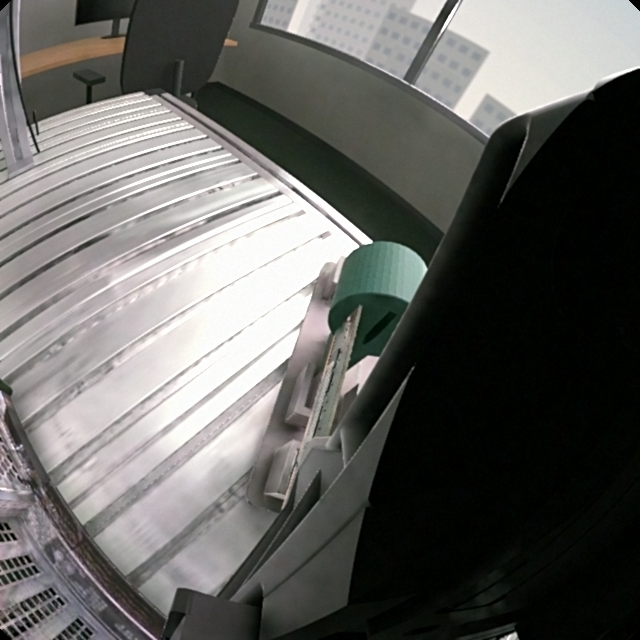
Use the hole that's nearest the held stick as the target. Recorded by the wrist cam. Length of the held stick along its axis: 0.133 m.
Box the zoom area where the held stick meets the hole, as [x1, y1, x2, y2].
[210, 220, 470, 480]
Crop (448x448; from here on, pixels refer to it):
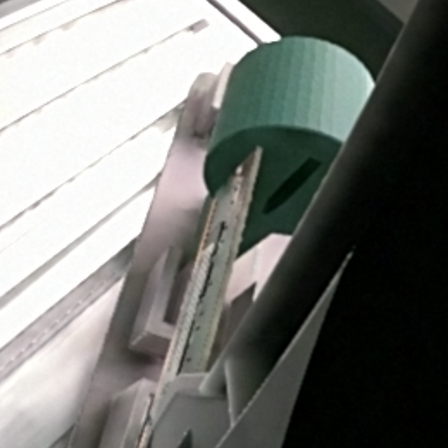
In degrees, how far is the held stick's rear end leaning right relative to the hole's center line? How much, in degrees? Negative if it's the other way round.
-2
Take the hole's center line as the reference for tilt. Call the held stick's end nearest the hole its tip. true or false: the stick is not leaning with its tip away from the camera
true
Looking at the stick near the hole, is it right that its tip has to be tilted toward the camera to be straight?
No
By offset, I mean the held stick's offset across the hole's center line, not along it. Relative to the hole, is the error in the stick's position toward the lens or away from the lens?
Toward the lens
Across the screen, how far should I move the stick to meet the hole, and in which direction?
16 mm to the right
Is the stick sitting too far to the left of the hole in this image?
Yes
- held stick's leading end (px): (237, 171)
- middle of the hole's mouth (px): (288, 188)
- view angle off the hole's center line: 52°
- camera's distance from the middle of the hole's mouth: 16.0 cm
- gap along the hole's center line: 2 mm
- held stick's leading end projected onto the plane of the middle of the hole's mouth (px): (238, 165)
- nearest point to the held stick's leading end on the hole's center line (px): (287, 195)
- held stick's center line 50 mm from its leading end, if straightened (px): (198, 330)
